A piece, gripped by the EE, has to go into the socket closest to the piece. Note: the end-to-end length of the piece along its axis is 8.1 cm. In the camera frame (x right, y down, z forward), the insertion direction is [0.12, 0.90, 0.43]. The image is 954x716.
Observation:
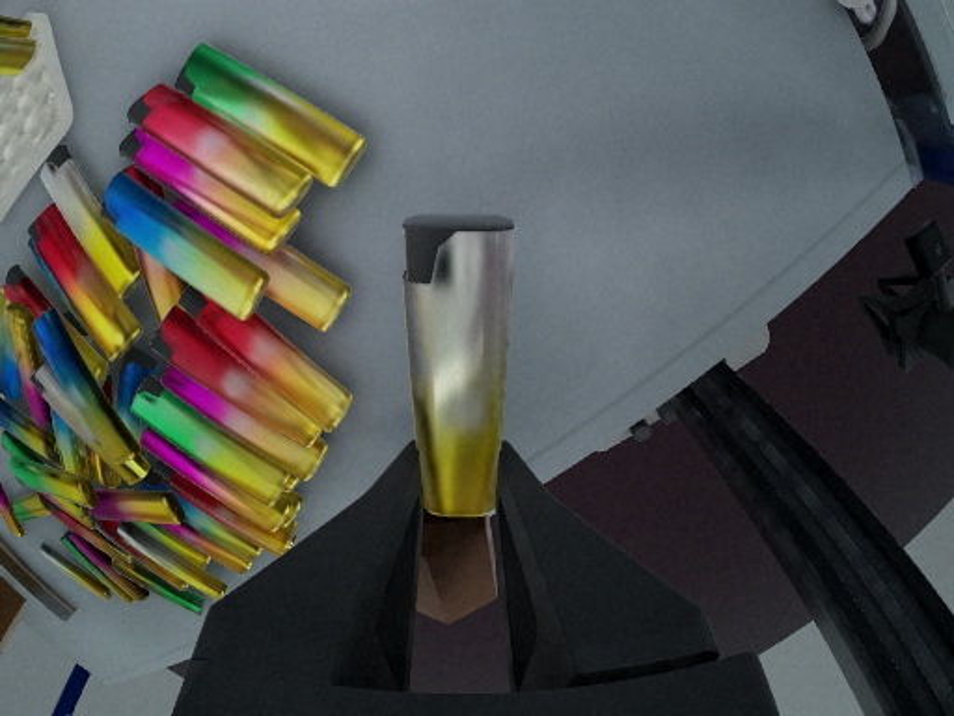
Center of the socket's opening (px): (430, 509)
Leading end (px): (459, 505)
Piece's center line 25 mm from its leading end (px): (459, 444)
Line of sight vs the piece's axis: 37°
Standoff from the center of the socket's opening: 4 mm
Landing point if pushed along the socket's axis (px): (461, 514)

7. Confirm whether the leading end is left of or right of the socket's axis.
Right

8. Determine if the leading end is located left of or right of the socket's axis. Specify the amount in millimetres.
9 mm right

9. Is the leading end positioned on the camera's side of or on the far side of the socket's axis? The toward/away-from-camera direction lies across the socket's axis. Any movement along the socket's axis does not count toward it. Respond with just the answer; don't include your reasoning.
Camera's side

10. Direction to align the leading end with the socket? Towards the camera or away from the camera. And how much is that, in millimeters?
5 mm away

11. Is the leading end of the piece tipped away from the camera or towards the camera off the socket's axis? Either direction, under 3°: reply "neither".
Away

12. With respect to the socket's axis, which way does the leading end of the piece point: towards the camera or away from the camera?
Away

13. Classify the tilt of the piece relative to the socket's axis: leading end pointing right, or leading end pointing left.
Left

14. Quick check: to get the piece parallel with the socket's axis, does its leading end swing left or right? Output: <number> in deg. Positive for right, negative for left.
+6
